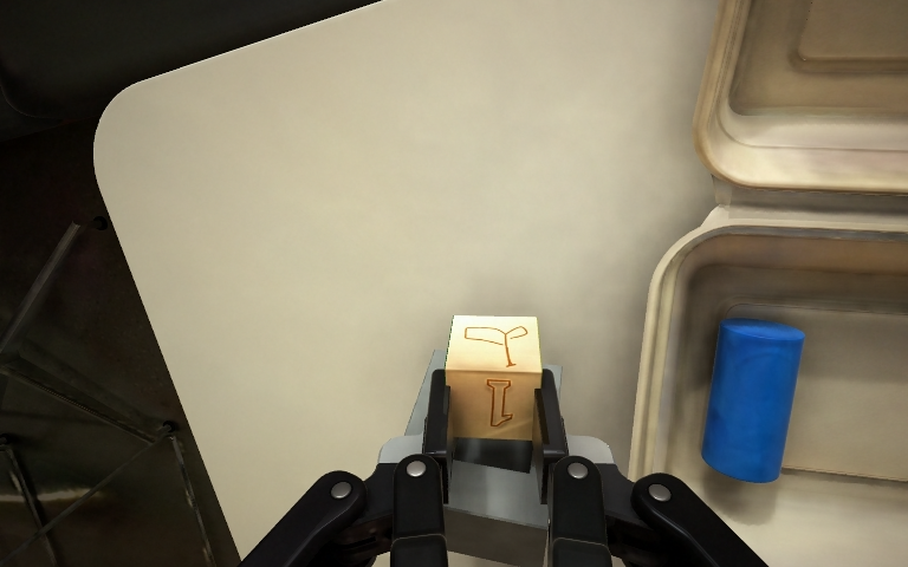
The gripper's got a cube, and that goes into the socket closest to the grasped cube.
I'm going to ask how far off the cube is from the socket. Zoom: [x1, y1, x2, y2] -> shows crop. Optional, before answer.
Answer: [370, 280, 600, 510]
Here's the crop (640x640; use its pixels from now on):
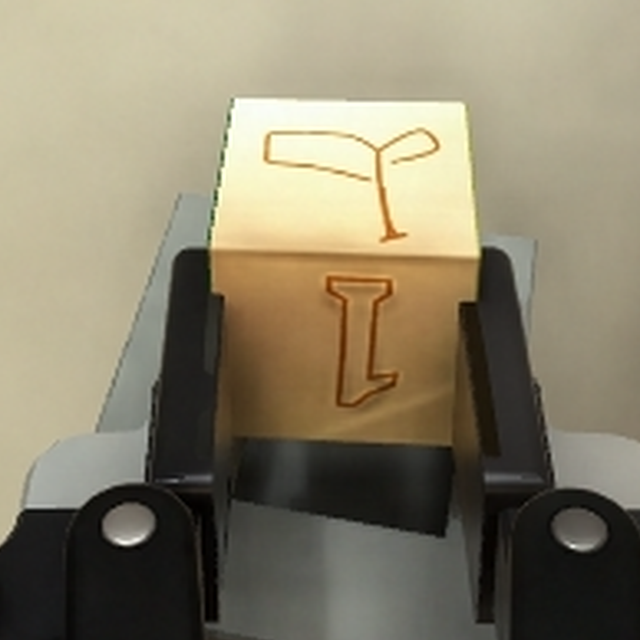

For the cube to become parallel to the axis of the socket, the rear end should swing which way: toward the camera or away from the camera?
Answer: Toward

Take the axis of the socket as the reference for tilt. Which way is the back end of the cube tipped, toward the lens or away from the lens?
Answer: Away from the lens

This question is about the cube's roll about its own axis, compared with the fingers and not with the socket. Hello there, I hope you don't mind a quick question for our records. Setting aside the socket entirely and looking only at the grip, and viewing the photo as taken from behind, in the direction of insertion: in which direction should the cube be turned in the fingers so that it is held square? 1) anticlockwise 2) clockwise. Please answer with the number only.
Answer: 1

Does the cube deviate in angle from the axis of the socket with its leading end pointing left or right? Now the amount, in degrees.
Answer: 0°

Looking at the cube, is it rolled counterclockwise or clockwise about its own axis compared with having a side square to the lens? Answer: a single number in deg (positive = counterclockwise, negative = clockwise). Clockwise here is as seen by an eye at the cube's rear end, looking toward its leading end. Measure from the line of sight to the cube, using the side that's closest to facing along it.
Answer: -2

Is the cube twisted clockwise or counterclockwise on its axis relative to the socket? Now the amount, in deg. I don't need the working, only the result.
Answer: Counterclockwise, 8°

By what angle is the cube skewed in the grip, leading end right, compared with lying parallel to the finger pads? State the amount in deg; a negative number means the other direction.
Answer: 0
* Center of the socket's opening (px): (343, 414)
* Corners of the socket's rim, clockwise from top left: (256, 308), (470, 340), (445, 538), (204, 494)
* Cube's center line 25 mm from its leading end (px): (345, 201)
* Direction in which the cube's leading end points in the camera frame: [0.04, 0.87, 0.50]
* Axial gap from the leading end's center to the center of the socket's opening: 12.9 mm
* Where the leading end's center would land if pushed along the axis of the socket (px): (346, 415)
